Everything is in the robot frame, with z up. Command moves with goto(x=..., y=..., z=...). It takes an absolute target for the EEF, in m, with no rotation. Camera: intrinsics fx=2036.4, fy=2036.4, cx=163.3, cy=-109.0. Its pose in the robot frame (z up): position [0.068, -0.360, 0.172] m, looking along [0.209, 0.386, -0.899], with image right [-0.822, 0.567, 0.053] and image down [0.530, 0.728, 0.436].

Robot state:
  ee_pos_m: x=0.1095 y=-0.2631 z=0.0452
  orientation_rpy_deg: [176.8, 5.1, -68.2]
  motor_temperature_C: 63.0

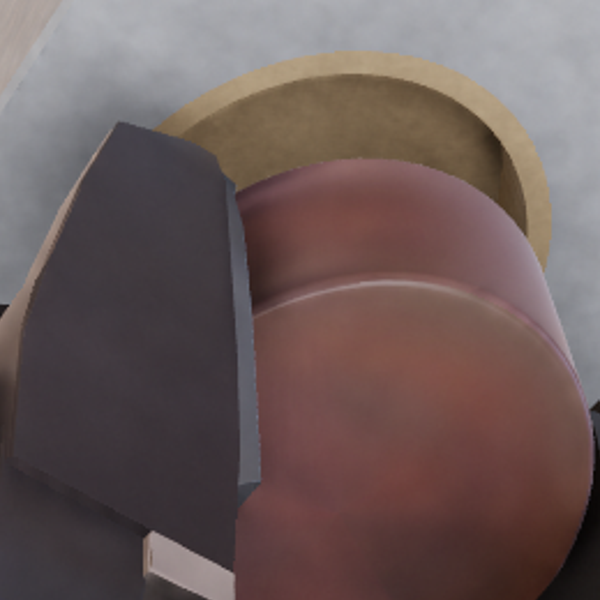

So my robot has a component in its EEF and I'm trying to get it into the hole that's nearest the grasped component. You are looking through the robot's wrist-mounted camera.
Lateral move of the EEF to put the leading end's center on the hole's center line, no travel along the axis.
goto(x=0.1093, y=-0.2634, z=0.0452)
